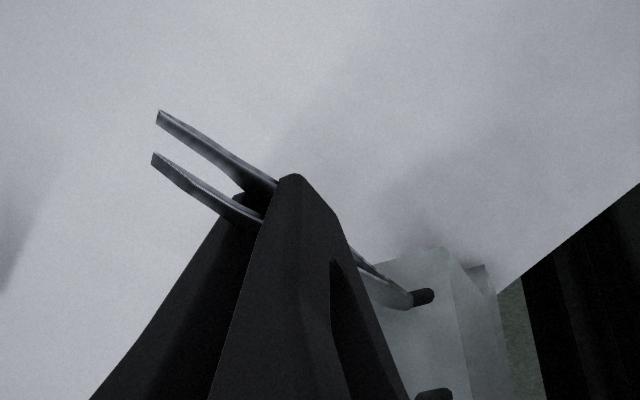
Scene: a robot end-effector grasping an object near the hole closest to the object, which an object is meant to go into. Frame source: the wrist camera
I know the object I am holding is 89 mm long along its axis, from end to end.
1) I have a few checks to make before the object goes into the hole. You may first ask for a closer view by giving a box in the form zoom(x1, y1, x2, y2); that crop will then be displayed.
zoom(360, 260, 460, 360)
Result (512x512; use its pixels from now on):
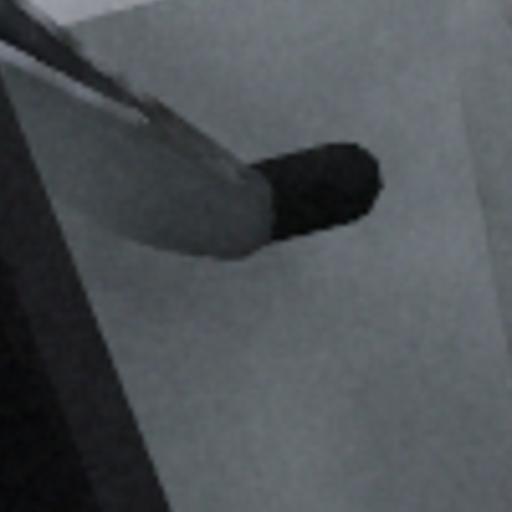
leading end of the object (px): (238, 241)
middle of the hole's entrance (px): (290, 195)
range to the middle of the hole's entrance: 16.4 cm
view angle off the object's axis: 26 degrees
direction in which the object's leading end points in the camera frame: [0.46, 0.37, 0.80]
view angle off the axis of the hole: 25 degrees
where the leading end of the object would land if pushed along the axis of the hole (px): (245, 248)
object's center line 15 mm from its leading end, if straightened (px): (120, 136)

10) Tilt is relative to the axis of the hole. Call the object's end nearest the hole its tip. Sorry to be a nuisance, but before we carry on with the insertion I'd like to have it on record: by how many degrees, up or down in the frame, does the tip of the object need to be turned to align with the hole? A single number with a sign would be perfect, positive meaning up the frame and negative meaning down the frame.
-2°

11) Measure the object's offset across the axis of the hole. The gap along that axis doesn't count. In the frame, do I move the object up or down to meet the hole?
up

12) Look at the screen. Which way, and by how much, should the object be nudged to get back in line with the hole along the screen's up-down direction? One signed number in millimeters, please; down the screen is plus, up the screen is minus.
-2 mm

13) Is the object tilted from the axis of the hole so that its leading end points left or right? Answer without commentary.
right
